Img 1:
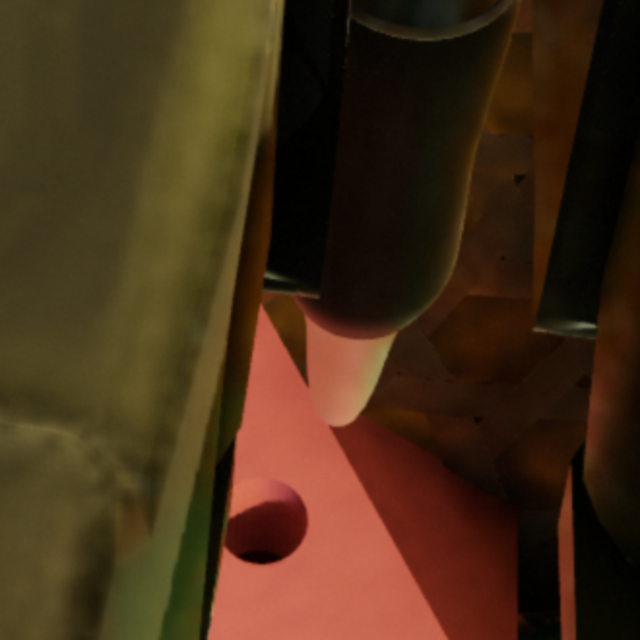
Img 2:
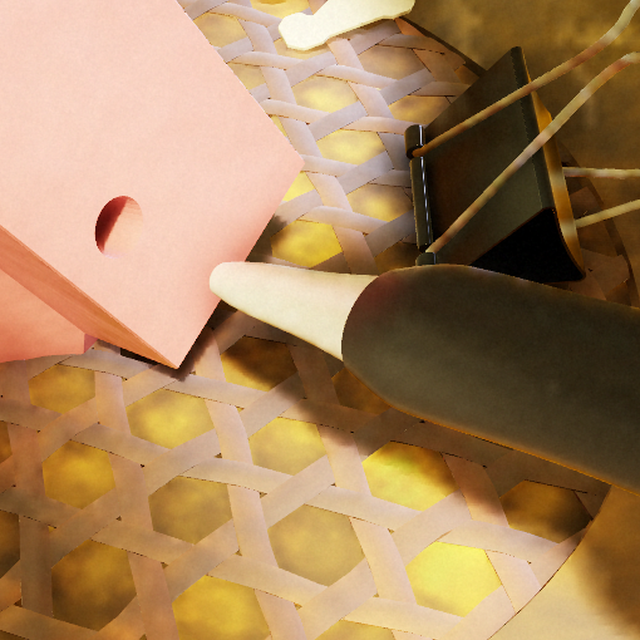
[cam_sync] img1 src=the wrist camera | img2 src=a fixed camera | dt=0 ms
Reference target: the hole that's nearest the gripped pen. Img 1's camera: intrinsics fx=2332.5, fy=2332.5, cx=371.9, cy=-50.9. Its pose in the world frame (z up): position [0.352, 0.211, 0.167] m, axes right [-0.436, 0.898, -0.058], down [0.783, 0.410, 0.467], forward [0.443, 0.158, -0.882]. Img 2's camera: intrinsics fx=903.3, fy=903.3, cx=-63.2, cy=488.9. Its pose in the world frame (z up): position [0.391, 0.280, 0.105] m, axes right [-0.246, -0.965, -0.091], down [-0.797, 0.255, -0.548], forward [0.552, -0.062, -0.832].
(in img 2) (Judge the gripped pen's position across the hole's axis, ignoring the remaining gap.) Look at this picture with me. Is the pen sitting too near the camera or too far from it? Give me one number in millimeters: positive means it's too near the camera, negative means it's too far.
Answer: +4 mm
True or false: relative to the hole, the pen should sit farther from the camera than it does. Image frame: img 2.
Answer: True
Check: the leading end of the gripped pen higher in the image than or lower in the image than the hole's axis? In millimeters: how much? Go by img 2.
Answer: lower, 2 mm
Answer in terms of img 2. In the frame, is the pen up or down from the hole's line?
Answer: It's down from the line in the frame.
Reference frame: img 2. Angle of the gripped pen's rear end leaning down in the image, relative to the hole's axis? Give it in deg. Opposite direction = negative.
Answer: +1.1
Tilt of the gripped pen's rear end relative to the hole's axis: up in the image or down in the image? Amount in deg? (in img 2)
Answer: down, 1.1 degrees
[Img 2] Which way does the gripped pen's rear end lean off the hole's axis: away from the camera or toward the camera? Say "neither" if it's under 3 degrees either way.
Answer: neither
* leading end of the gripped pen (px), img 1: [336, 408]
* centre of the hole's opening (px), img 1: [261, 520]
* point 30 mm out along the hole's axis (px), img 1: [272, 319]
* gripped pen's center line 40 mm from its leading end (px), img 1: [397, 62]
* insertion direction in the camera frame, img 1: [-0.06, 0.61, 0.79]
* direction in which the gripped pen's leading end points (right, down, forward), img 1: [-0.09, 0.61, 0.79]
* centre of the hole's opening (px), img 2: [119, 227]
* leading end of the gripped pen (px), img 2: [219, 278]
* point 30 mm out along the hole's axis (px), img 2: [350, 280]
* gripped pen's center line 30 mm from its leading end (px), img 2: [548, 374]
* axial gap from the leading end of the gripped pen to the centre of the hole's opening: 20 mm
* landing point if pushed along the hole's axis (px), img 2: [86, 243]
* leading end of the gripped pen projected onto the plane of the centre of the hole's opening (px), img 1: [323, 532]
